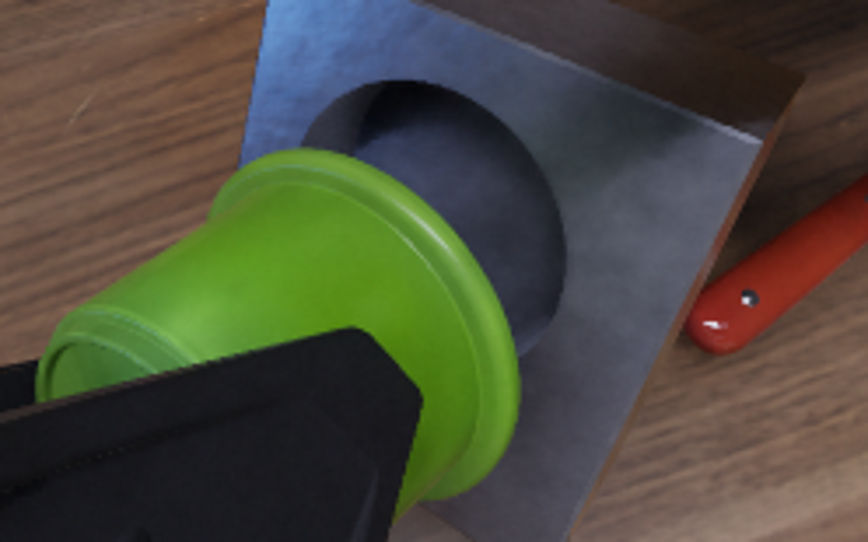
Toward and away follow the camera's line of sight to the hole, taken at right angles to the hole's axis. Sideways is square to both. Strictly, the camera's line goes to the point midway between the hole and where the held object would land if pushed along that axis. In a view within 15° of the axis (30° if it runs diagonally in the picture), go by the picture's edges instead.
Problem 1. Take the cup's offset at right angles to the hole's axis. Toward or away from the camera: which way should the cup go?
Away from the camera
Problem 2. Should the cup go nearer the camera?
No
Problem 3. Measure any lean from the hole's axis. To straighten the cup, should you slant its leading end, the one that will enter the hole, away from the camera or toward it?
away
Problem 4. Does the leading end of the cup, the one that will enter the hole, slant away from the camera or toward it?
toward
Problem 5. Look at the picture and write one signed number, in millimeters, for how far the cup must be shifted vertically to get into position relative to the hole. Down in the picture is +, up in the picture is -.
-5.3 mm
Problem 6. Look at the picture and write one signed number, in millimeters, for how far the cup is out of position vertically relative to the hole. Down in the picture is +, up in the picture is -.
+5.3 mm
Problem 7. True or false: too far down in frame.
True
